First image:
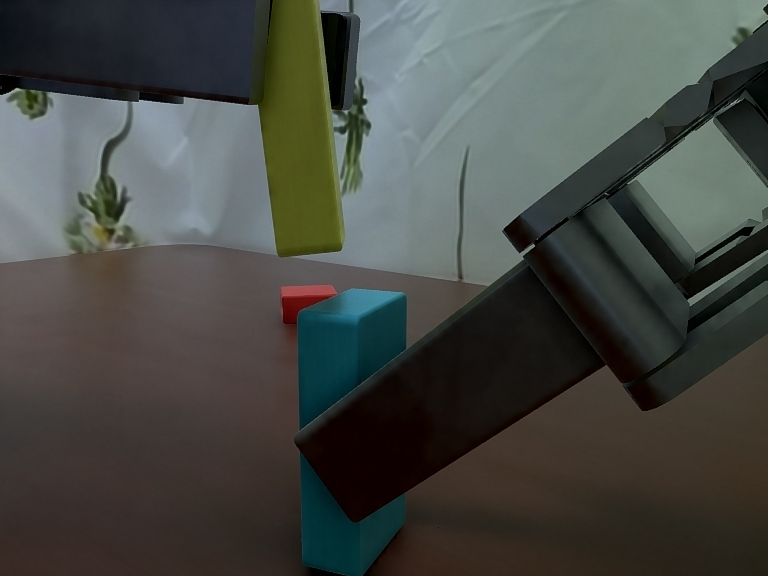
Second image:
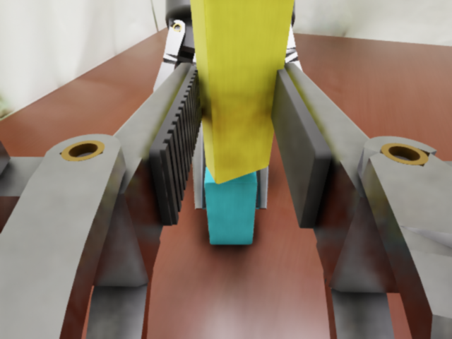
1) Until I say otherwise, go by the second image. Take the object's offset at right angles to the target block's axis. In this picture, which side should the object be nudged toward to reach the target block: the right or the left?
It should be nudged toward the left.

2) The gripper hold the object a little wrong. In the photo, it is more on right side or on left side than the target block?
Right side

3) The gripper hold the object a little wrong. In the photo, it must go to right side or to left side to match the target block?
Left side

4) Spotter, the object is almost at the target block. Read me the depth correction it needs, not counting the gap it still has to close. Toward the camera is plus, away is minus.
-7.9 mm

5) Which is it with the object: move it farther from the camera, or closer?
Move it farther from the camera, 7.9 mm.

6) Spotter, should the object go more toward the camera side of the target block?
No

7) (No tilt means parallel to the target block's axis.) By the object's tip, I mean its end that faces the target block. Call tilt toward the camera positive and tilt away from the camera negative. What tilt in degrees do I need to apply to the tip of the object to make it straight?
+6°

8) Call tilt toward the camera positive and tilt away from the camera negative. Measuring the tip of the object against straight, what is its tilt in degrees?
-6°

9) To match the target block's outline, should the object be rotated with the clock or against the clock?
with

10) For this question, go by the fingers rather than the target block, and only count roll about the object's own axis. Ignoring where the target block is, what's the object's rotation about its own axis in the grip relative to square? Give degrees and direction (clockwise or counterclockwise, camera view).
25° counterclockwise

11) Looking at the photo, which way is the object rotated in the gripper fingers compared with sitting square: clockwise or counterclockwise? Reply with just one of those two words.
counterclockwise

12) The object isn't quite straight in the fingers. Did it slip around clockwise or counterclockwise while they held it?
It slipped around counterclockwise, 25 degrees.
